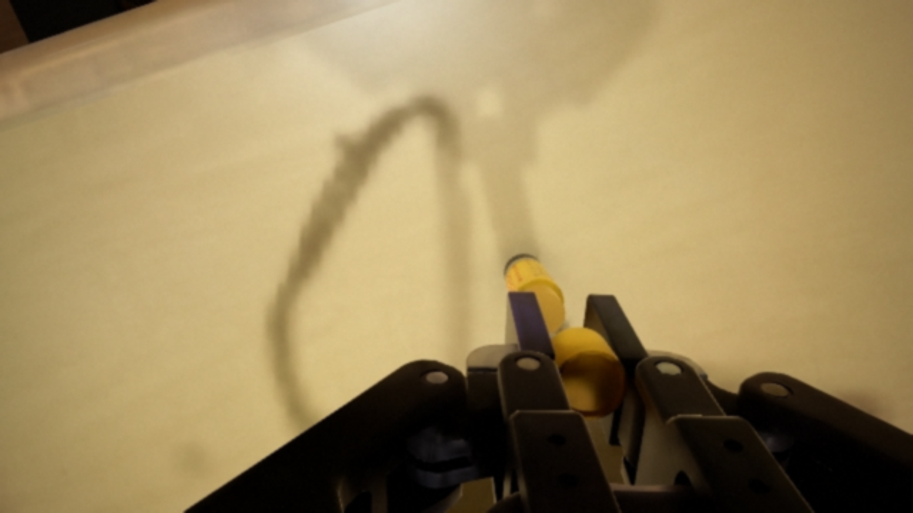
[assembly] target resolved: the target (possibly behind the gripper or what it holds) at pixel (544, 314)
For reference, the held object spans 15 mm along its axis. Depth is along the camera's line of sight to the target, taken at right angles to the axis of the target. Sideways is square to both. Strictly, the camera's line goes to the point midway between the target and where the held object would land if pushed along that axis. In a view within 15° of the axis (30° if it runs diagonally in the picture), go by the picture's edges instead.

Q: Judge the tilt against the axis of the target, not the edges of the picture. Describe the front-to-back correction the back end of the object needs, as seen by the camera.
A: Leaning toward the camera

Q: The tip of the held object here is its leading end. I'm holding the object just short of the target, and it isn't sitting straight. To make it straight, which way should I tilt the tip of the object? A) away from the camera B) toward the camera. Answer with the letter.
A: A

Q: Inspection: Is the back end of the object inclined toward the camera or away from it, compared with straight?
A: The back end is inclined 4° away from the camera.

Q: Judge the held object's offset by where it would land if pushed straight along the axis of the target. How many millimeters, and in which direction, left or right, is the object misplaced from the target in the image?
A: 1.9 mm, right

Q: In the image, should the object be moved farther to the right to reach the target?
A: No

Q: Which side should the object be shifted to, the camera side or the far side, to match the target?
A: The camera side, 4.7 mm.

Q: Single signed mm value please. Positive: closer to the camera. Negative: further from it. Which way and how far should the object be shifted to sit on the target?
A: 4.7

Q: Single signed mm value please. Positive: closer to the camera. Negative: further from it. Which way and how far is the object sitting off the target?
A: -4.7
